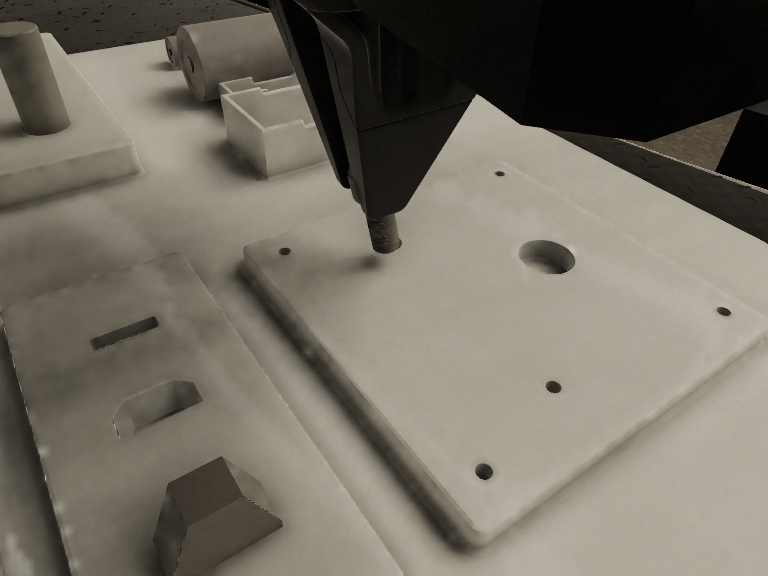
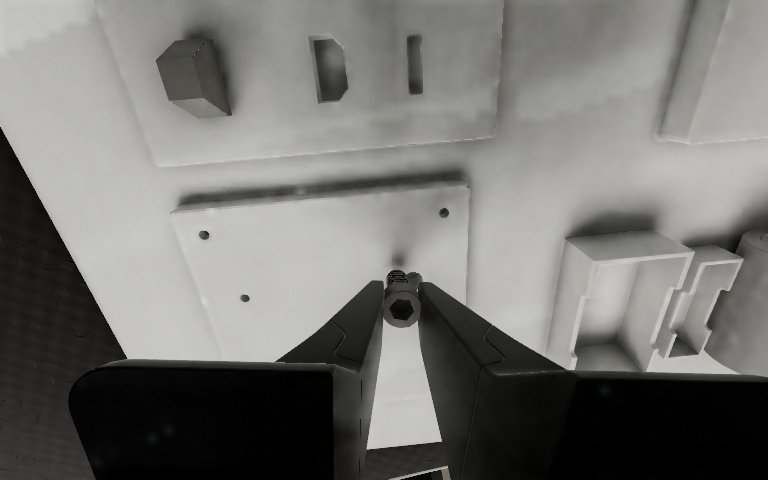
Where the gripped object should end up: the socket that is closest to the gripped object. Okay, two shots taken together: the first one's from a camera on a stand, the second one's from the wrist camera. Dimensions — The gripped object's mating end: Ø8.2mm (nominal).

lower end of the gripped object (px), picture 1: [386, 245]
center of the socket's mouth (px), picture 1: [387, 242]
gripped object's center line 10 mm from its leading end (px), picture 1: [381, 220]
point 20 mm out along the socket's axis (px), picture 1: [389, 187]
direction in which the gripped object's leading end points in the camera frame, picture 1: [0.14, 0.65, 0.74]
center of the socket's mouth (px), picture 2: [412, 281]
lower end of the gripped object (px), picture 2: [396, 279]
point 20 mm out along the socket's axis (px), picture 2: [420, 311]
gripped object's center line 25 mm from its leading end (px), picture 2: [401, 305]
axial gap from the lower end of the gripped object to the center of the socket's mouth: 5.5 mm
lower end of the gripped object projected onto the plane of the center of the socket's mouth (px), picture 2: [395, 271]
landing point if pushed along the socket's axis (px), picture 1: [385, 259]
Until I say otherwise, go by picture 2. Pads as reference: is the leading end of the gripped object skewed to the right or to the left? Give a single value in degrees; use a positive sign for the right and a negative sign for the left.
-0.1
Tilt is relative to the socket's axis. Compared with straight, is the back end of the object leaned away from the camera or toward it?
Toward the camera
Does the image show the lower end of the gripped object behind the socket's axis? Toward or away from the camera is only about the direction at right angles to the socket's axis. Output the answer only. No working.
no
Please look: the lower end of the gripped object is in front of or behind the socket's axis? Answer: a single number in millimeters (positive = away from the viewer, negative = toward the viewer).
-6.3
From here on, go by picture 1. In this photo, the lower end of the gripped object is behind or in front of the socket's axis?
in front
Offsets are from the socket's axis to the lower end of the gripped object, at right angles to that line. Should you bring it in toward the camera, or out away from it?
Out away from it
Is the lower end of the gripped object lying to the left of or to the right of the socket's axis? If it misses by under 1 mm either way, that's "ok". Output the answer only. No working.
ok
